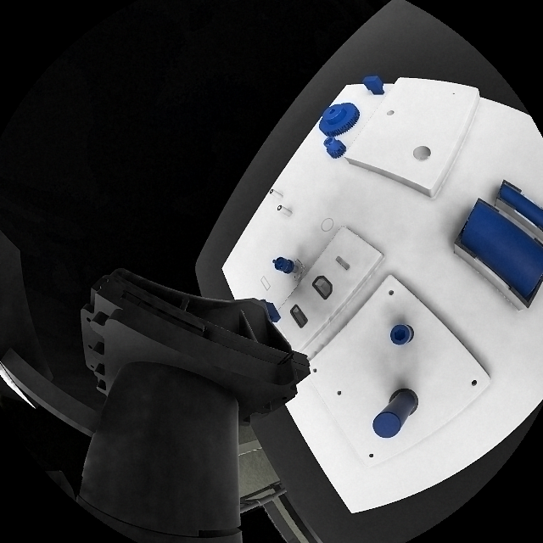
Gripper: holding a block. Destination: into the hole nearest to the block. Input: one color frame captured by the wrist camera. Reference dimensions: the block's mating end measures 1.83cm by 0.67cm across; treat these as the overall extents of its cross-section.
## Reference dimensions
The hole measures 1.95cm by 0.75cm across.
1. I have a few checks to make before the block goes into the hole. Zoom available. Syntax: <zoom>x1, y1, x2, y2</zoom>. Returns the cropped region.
<zoom>230, 260, 330, 360</zoom>
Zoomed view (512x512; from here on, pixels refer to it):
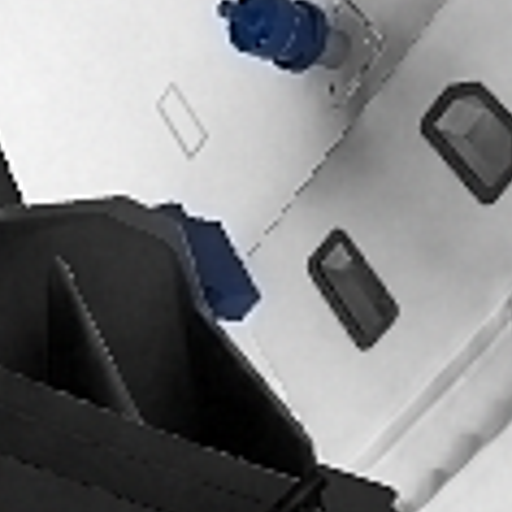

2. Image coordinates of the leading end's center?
[229, 270]

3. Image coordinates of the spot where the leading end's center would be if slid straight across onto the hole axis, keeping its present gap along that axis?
[268, 276]

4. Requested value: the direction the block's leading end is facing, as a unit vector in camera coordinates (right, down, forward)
[0.73, 0.23, 0.64]

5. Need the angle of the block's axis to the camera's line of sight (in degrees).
47°

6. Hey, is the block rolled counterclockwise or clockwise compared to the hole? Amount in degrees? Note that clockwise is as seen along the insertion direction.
Clockwise, 3°

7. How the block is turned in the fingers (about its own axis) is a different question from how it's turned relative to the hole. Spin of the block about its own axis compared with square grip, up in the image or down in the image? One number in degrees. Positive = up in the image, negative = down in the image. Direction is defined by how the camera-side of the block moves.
-1

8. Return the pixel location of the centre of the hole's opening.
[350, 288]

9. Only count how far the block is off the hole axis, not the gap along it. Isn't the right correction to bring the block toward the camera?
Yes

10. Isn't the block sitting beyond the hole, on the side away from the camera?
Yes

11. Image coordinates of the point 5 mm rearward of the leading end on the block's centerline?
[208, 268]
